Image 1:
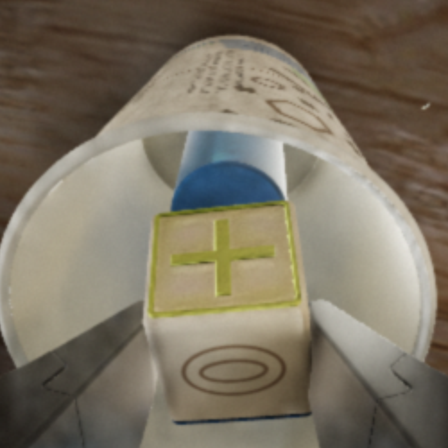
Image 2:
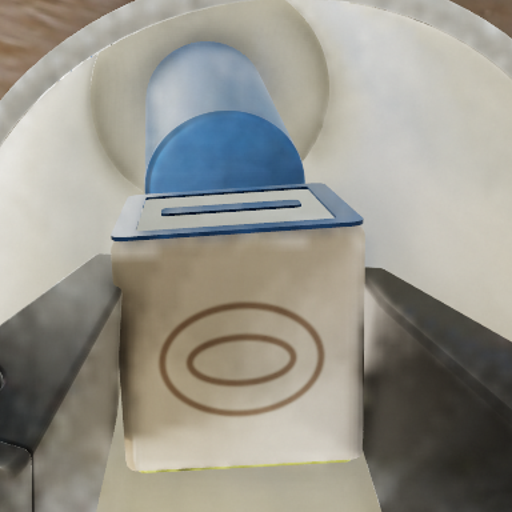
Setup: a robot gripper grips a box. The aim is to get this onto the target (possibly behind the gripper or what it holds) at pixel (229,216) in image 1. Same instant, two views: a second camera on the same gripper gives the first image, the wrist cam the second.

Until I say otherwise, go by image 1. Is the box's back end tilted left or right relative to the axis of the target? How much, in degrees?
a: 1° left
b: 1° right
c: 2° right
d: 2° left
c

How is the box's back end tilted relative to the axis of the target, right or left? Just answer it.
right

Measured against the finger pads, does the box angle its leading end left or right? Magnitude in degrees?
0°

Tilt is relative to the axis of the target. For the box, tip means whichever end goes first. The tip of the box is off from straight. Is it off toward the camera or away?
toward

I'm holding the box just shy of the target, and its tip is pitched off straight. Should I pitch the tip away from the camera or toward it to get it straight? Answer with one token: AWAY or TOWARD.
AWAY

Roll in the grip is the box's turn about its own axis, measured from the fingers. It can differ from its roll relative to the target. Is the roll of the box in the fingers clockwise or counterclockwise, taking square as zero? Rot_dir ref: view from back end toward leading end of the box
counterclockwise

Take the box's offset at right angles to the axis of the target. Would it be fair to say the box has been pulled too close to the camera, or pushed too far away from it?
pulled

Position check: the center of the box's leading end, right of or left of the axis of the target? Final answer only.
right

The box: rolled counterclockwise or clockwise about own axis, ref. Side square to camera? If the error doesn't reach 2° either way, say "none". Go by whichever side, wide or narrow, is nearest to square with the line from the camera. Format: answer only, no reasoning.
counterclockwise
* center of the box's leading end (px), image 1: (230, 260)
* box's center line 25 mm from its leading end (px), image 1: (228, 348)
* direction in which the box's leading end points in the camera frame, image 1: [0.08, -0.63, 0.77]
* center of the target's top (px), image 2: (224, 190)
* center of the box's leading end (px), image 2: (228, 285)
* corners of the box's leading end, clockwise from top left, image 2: (127, 192), (323, 181), (324, 374), (139, 383)
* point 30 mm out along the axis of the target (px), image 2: (242, 266)
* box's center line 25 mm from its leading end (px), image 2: (245, 352)
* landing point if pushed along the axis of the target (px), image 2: (214, 212)
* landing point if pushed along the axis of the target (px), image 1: (235, 200)

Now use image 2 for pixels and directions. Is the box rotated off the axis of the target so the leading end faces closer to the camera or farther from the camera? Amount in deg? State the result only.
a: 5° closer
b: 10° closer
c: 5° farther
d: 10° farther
d
